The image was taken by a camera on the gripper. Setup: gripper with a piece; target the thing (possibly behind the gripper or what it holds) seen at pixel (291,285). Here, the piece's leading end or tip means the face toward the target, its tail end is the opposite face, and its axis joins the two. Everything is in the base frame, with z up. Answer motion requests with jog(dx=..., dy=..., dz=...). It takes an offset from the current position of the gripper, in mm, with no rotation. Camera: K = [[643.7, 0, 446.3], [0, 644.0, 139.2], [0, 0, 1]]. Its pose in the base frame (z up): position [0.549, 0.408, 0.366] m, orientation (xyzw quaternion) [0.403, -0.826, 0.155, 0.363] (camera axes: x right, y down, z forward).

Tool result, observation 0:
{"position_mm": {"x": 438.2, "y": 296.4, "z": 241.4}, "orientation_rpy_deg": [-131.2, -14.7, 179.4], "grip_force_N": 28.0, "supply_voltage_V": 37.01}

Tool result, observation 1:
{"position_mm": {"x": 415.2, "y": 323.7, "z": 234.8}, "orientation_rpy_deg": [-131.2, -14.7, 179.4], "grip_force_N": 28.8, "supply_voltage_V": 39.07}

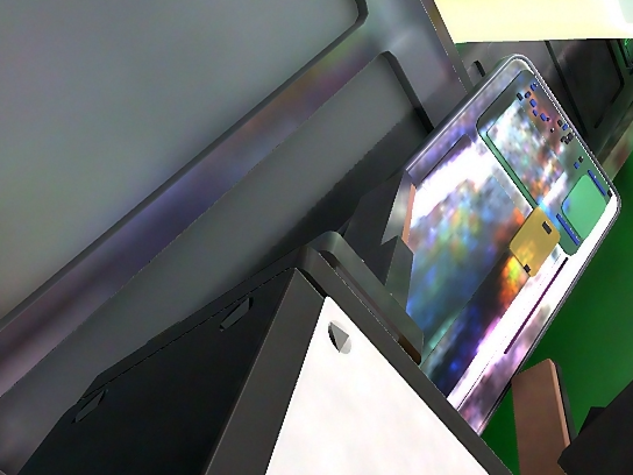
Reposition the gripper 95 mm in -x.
jog(dx=-95.0, dy=0.0, dz=0.0)
